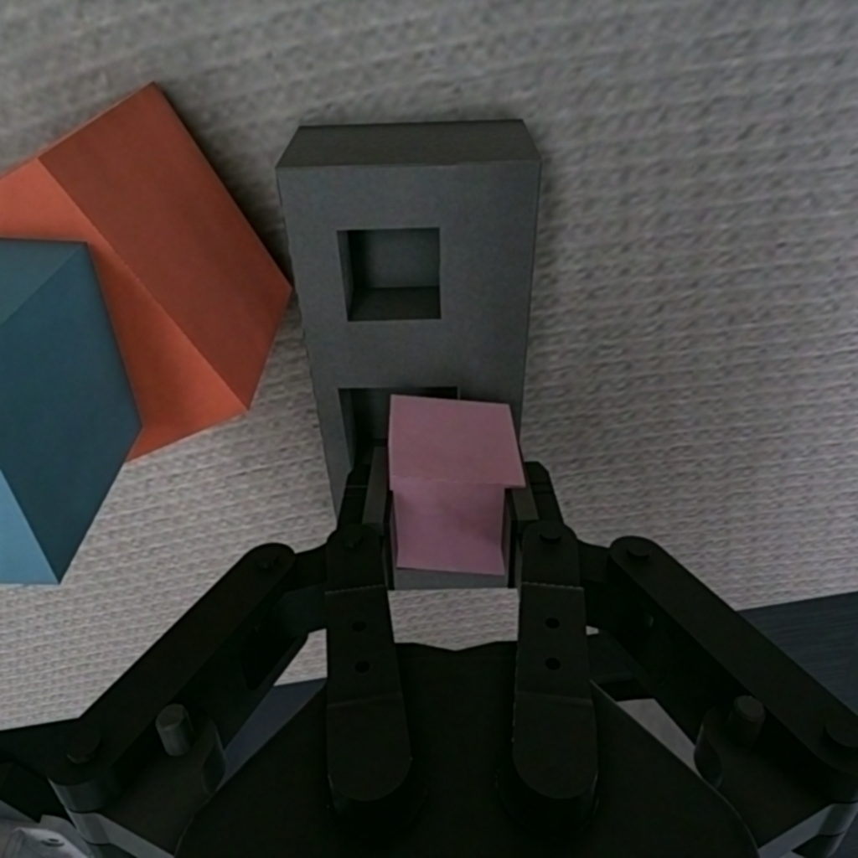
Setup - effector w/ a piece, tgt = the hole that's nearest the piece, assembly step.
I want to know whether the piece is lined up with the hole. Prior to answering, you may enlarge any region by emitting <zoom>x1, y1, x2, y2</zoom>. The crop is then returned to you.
<zoom>270, 220, 650, 600</zoom>
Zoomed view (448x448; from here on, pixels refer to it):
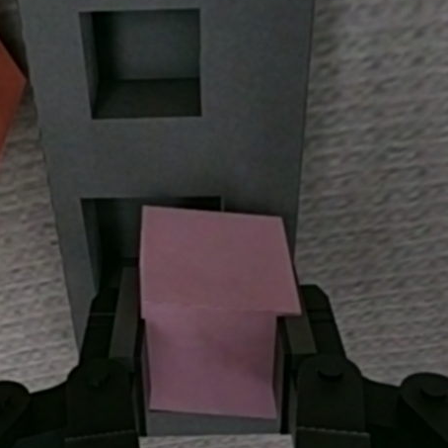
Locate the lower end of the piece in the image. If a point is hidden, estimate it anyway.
(206, 265)
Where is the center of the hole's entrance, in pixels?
(156, 252)
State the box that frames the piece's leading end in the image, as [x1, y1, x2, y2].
[136, 205, 283, 319]
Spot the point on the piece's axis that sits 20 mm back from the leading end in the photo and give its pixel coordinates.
(208, 318)
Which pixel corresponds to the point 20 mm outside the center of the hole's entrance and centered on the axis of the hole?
(154, 303)
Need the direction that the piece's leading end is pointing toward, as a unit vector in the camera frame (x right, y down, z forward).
[0.00, -0.62, 0.79]
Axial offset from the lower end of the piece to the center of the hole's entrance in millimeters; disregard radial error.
8 mm
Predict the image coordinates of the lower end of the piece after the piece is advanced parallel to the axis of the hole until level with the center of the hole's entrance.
(205, 246)
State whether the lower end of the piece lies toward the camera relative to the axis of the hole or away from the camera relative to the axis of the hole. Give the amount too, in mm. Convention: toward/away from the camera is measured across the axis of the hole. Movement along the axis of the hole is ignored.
2 mm toward
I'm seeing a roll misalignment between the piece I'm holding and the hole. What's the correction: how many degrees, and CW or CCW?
7° CCW
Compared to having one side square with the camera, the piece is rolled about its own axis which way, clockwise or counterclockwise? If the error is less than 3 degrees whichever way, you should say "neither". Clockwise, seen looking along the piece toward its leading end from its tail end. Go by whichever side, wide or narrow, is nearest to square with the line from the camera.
Clockwise
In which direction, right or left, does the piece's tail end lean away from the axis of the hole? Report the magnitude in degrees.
0 degrees
